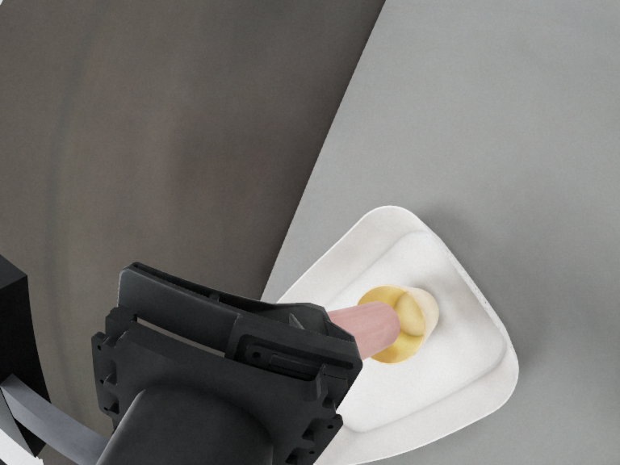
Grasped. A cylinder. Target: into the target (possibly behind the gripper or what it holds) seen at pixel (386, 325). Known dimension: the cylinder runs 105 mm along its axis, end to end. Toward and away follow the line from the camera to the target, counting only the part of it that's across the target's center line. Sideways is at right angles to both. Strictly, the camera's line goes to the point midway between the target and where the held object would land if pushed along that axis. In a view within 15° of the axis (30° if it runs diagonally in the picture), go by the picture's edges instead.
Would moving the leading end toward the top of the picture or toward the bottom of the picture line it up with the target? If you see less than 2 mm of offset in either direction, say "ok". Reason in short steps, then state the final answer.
Leading end at (378, 325), target at (386, 325)
Gap along the axis ≈ 7.2 mm
Pushed straight in, it lands at (381, 323)
Its miss has a component of 3.3 px toward the top of the picture
Scale that way ≈ 1.07 px/mm
Offset = 3.3 / 1.07 = 3.1 mm
Answer: Down

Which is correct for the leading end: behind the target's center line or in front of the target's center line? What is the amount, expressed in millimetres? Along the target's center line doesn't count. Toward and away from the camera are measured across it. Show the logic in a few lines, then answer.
Leading end at (378, 325), target at (386, 325)
Gap along the axis ≈ 7.2 mm
Pushed straight in, it lands at (381, 323)
Its miss has a component of 3.7 px away from the viewer
Scale that way ≈ 0.95 px/mm
Offset = 3.7 / 0.95 = 3.9 mm
Answer: 3.9 mm behind

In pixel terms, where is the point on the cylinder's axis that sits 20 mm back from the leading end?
(367, 329)

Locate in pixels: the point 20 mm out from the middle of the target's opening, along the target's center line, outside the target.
(375, 329)

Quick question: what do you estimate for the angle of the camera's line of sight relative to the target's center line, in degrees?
29

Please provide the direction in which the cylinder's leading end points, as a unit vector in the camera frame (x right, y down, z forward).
[0.66, 0.09, 0.75]

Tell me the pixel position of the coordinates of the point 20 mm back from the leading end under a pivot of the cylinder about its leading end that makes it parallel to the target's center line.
(366, 329)
